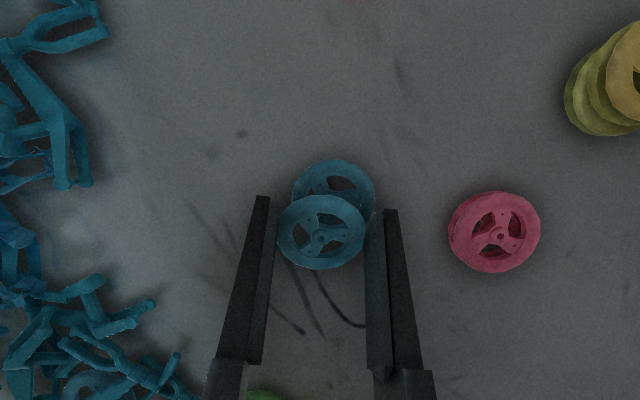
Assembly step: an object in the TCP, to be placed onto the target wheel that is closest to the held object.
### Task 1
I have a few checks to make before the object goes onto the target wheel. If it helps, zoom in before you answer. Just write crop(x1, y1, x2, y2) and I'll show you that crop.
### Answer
crop(220, 80, 450, 310)
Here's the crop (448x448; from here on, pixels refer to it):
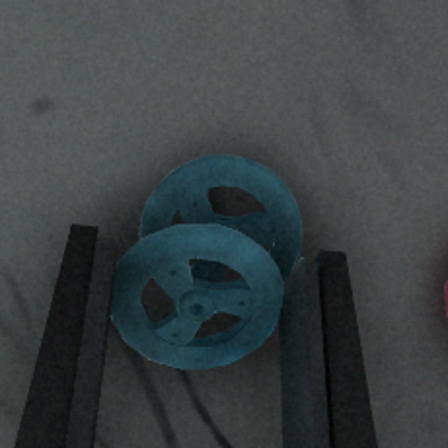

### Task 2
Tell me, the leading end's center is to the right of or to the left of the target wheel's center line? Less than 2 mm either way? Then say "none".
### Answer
Left

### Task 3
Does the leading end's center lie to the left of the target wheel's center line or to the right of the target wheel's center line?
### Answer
Left

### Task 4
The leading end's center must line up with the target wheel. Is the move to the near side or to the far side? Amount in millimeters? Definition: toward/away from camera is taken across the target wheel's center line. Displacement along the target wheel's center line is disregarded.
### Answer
7.2 mm to the near side

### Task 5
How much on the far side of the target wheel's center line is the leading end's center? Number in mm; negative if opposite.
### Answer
+7.2

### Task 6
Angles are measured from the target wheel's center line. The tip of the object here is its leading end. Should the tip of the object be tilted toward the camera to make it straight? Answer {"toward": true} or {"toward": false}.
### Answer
{"toward": false}

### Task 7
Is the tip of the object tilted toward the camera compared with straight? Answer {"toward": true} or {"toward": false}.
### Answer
{"toward": true}
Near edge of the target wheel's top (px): x=213, y=158
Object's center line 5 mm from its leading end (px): x=196, y=309
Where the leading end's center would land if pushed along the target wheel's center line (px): x=195, y=279
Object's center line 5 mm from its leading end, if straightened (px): x=196, y=302
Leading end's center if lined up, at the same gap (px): x=224, y=249
